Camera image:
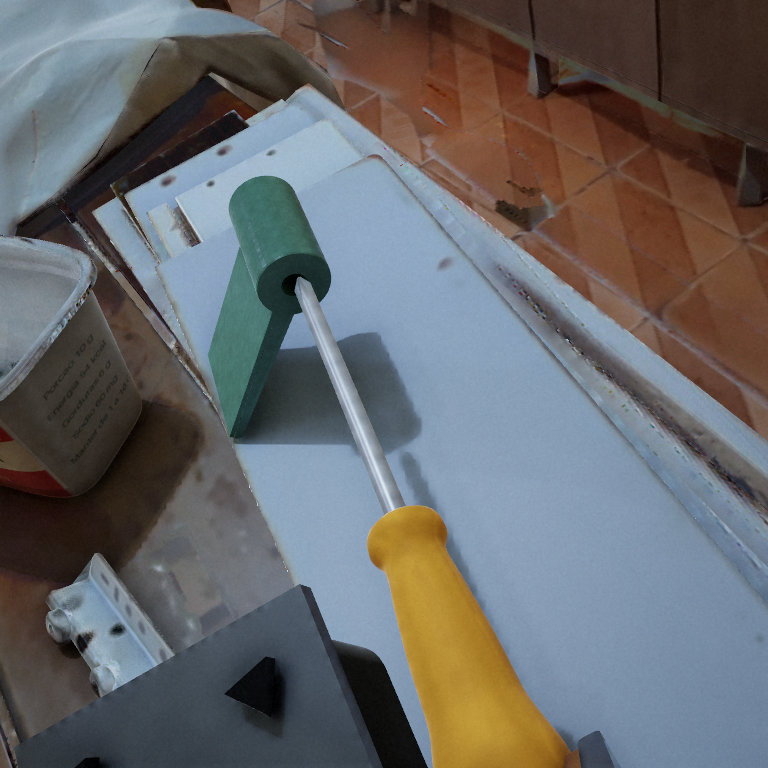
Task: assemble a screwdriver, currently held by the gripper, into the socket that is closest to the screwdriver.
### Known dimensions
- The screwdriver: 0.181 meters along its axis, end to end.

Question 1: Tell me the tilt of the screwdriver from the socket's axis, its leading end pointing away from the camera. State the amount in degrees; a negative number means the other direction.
1

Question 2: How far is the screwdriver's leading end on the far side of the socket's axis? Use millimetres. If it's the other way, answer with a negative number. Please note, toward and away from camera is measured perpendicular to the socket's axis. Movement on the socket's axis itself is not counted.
-4.9

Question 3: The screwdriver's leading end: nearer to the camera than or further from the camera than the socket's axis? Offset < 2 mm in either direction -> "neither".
Nearer

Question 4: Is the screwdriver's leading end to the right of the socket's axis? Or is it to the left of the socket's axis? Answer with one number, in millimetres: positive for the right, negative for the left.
1.8

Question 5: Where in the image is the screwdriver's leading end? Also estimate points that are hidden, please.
(298, 277)

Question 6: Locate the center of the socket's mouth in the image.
(294, 284)

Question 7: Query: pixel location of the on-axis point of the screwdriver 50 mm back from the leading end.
(349, 400)

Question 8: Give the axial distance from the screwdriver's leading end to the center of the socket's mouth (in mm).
3.5 mm

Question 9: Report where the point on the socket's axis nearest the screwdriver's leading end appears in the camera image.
(297, 292)

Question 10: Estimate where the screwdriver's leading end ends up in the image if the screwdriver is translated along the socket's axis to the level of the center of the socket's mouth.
(295, 269)

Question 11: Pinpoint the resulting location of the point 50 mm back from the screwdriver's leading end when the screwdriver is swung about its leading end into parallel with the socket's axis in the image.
(349, 402)
